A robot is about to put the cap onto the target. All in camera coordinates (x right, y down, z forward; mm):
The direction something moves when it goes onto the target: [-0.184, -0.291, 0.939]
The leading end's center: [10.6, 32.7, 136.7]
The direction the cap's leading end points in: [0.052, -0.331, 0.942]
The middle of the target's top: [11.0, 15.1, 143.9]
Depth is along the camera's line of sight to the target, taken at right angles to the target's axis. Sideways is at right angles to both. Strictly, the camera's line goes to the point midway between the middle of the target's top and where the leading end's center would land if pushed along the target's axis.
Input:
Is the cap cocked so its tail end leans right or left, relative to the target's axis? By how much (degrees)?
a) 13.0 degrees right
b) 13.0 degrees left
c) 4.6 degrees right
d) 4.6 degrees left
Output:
b
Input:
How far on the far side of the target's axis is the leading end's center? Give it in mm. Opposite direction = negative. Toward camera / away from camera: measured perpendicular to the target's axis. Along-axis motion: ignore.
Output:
11.8
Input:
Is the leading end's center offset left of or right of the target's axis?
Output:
Left
